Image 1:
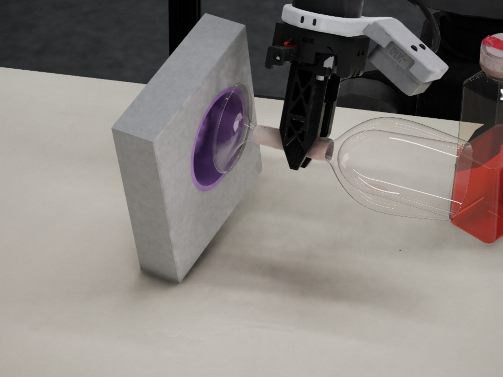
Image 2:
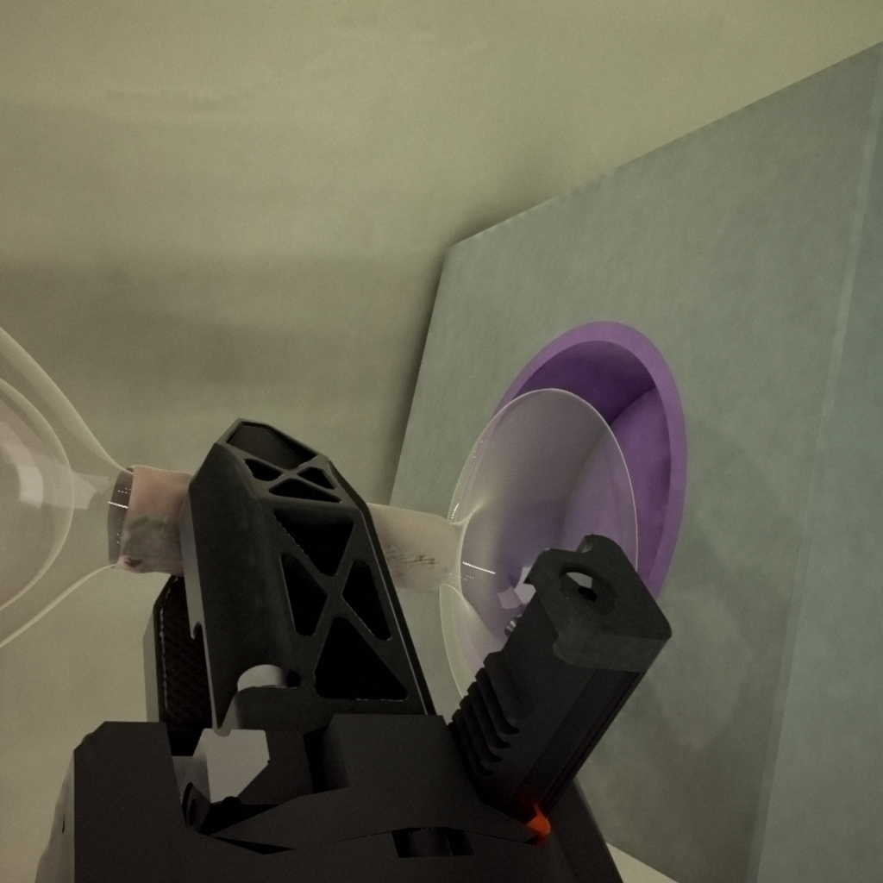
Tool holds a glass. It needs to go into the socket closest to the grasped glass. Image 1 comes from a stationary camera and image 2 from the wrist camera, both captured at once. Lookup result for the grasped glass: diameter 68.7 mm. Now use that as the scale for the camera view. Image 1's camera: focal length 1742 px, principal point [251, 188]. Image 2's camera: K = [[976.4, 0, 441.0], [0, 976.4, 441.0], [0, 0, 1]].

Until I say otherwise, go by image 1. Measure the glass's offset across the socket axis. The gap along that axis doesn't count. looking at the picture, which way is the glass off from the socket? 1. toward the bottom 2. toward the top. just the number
2
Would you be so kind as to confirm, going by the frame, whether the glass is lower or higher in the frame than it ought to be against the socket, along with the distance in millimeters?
Higher, 11 mm
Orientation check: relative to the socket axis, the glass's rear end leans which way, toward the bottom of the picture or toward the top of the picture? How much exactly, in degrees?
Up, 5 degrees
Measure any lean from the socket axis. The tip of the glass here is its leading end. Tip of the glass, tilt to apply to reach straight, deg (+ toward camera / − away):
-4°
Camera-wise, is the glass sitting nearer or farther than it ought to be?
farther
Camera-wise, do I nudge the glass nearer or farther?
nearer
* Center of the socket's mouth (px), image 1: [218, 139]
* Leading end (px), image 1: [231, 127]
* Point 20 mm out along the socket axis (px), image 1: [242, 147]
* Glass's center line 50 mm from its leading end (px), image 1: [294, 142]
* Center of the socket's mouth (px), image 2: [550, 511]
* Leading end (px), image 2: [529, 562]
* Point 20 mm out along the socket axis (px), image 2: [465, 488]
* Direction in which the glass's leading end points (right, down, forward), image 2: [0.89, 0.15, 0.43]
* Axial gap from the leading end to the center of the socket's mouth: 5 mm
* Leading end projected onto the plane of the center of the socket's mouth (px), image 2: [549, 567]
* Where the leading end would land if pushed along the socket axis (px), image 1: [225, 125]
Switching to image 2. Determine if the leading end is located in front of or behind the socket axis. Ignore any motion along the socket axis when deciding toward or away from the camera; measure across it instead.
In front
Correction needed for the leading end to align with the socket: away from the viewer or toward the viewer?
Away
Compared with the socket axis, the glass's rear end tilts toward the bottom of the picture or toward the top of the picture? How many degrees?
Down, 6 degrees
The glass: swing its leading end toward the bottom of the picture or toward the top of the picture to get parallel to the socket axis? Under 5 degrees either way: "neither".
Down
